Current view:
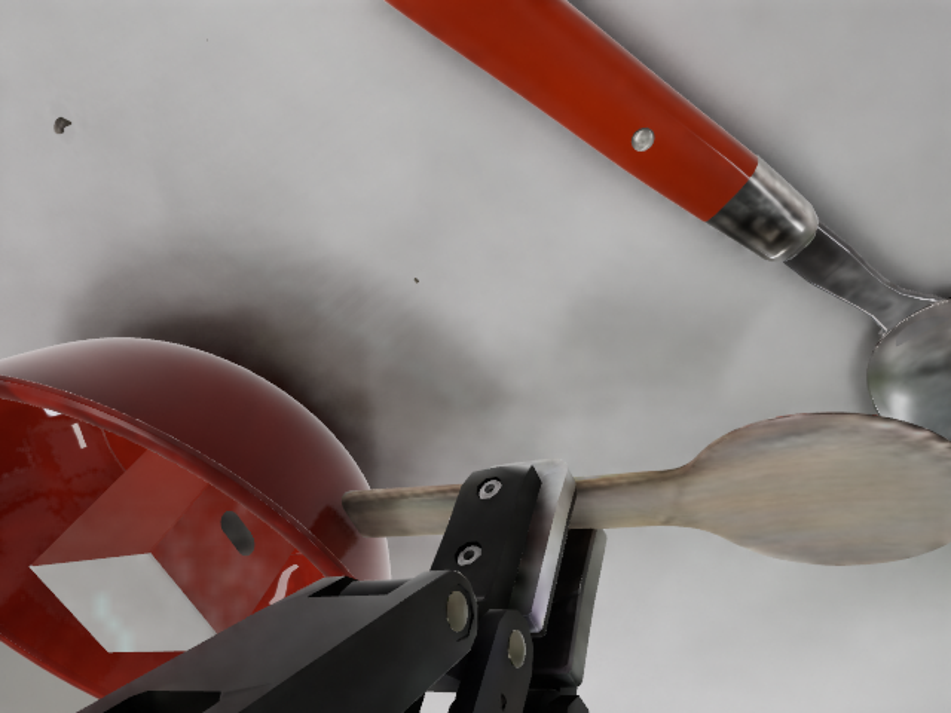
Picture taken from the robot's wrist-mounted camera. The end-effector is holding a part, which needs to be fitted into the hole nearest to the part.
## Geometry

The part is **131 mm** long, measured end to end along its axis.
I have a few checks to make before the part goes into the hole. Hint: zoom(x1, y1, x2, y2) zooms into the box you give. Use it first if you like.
zoom(130, 250, 560, 680)
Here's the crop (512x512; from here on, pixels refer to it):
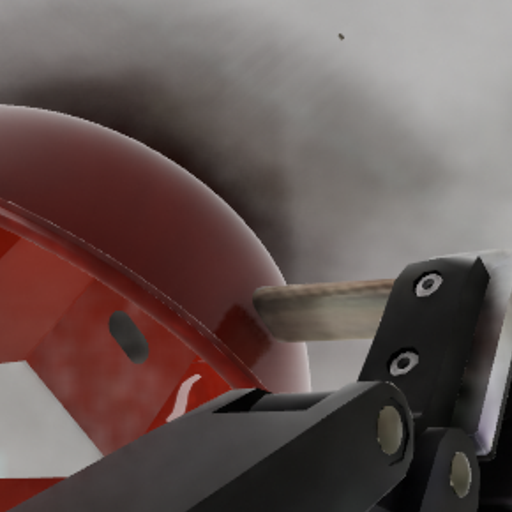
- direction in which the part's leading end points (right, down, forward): [-0.83, 0.15, 0.54]
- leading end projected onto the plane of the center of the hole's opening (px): [117, 334]
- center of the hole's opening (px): [129, 337]
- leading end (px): [267, 315]
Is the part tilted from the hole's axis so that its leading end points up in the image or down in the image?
up
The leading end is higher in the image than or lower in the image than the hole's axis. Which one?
higher
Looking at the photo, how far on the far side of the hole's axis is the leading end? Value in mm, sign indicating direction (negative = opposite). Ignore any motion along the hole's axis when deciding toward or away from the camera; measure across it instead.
-3
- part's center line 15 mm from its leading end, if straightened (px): [326, 308]
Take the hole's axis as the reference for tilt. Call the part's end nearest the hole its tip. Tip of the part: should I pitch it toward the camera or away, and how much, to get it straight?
Toward, 3°
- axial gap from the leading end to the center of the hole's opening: 44 mm
